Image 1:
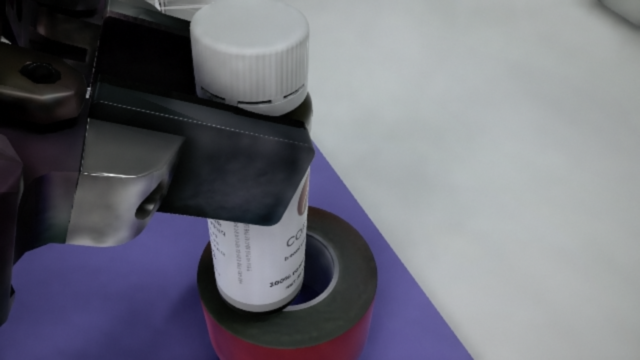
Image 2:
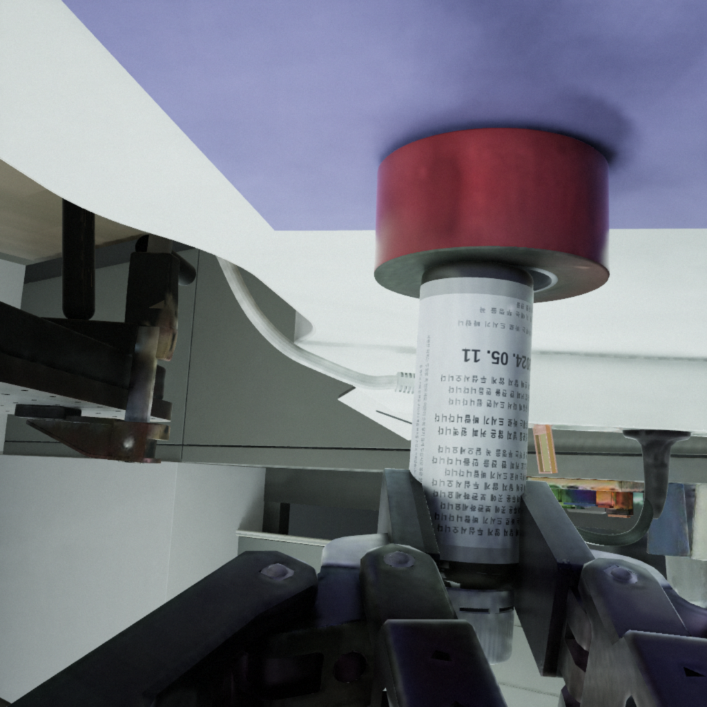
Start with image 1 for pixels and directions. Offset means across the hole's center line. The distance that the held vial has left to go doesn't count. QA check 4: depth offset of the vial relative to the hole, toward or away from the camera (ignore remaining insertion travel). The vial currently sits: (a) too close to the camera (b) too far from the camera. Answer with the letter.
a
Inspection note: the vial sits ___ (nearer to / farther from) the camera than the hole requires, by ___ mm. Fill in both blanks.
Nearer to, 5.5 mm
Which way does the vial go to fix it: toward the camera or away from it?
Away from the camera, 5.5 mm.
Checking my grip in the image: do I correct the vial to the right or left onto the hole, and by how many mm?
Right, 7.8 mm
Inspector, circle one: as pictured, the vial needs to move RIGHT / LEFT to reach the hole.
Right
